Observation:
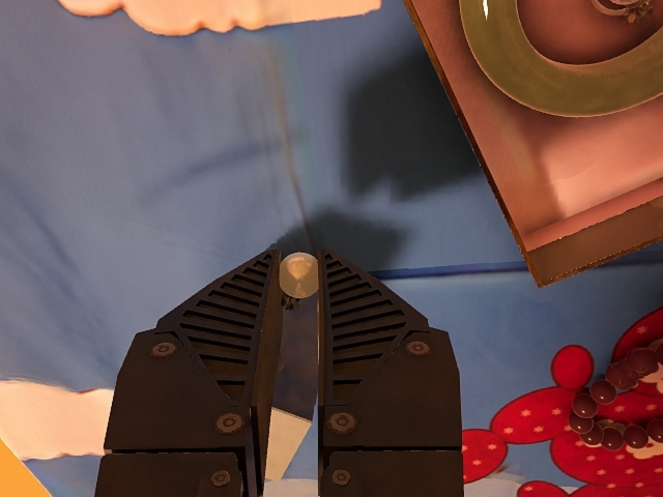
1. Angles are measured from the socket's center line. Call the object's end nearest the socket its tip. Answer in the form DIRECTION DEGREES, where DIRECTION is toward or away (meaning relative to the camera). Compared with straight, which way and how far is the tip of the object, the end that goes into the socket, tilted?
away 5
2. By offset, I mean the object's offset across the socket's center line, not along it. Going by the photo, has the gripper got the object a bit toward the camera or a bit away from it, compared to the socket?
A bit away from the camera, 4.0 mm.
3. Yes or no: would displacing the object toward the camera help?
Yes
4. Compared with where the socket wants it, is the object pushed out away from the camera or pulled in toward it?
Pushed out
